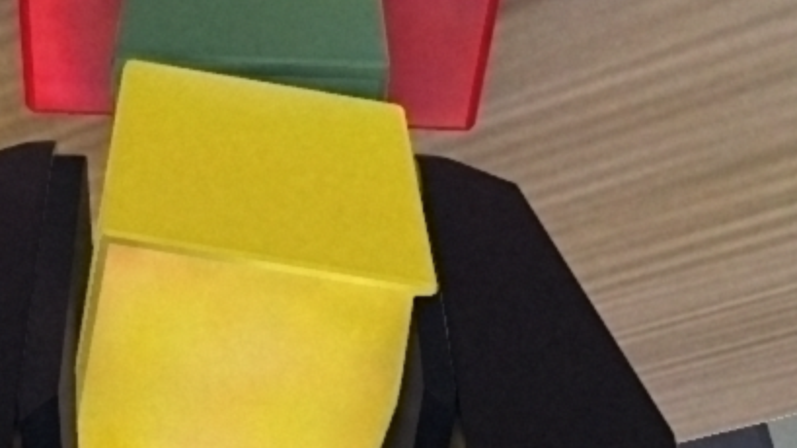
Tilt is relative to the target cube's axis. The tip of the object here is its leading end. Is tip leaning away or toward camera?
away

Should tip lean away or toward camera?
toward

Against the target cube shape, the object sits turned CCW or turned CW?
CW

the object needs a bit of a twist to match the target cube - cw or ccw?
ccw

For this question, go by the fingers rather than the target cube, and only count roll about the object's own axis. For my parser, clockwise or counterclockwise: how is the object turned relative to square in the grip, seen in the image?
clockwise

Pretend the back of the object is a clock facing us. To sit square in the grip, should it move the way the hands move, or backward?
It should move backward, 9°.

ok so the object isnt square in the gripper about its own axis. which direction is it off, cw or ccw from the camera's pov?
cw
